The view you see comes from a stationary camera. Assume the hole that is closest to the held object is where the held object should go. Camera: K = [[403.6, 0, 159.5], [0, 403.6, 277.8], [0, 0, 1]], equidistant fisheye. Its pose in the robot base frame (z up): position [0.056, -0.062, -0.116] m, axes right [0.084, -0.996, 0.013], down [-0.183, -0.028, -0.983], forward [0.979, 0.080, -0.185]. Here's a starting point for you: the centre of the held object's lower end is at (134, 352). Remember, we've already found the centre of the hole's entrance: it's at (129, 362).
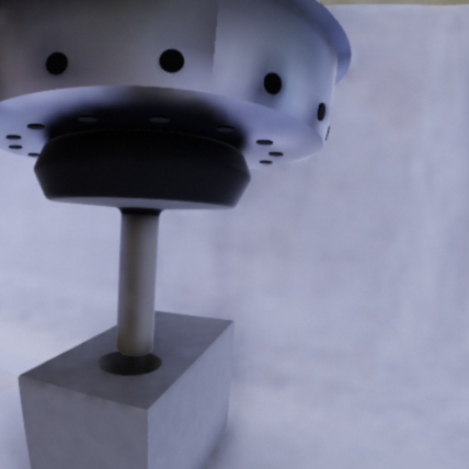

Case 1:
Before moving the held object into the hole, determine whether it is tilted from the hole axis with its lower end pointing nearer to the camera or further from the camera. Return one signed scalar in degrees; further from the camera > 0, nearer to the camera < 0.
-2.7
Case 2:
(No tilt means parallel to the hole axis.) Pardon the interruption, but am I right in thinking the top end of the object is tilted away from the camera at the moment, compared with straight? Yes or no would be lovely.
Yes
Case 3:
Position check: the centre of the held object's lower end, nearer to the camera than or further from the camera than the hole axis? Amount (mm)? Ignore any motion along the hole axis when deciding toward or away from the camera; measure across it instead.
1.8 mm further
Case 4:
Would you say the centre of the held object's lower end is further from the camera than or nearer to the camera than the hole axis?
Further
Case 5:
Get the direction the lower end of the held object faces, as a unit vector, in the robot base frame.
[-0.05, 0.03, -1.00]
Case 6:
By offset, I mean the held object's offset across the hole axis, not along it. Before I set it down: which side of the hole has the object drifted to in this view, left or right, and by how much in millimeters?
Right, 1.1 millimeters
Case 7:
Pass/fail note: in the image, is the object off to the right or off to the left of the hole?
Off to the right
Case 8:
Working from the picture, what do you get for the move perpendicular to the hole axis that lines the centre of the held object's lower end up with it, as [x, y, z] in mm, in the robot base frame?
[-1.9, 0.8, 0.0]
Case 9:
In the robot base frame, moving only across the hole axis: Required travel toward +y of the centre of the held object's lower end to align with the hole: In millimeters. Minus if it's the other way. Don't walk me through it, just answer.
0.8
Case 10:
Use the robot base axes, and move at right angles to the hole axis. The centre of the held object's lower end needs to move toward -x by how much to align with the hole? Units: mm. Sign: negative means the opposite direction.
1.9
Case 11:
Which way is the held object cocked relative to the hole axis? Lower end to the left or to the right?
Left
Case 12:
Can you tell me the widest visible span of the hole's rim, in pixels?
65
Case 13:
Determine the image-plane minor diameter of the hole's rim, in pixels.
25
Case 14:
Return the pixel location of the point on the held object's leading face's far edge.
(134, 347)
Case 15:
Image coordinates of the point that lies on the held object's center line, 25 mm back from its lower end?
(139, 234)
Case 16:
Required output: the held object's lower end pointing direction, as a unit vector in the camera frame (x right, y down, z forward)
[-0.05, 0.99, 0.14]
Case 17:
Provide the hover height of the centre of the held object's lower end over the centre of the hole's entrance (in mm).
1.5
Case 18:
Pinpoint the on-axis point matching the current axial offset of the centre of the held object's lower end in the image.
(129, 355)
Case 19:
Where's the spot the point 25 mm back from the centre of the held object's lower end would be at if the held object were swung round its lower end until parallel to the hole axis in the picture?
(134, 234)
